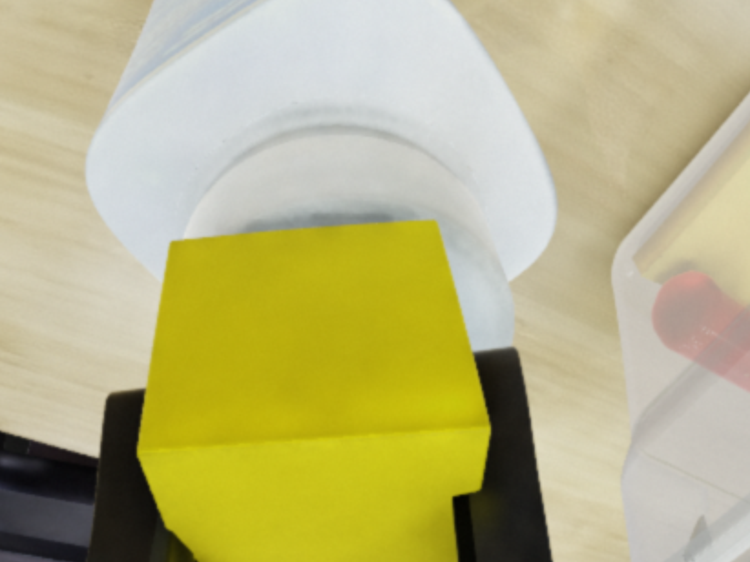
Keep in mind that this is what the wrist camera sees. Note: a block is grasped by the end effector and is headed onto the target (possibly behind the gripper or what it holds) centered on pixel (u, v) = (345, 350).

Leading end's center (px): (312, 326)
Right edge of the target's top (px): (516, 339)
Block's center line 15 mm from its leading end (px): (318, 439)
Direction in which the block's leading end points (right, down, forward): [-0.01, -0.76, 0.65]
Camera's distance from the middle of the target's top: 8.8 cm
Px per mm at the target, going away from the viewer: 6.4
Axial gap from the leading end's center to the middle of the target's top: 0.0041 m
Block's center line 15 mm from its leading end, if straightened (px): (318, 438)
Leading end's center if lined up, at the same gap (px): (348, 375)
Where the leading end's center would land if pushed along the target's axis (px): (311, 301)
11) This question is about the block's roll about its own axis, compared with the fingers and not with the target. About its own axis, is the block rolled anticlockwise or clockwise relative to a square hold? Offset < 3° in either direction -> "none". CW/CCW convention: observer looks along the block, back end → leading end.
Clockwise
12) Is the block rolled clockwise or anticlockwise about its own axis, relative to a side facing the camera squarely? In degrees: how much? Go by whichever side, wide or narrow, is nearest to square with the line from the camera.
2.0° anticlockwise
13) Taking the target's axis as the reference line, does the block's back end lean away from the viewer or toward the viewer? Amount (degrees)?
0.5° away
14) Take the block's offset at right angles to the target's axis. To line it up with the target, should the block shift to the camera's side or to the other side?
the other side
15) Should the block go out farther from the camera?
Yes
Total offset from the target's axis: 0.0082 m
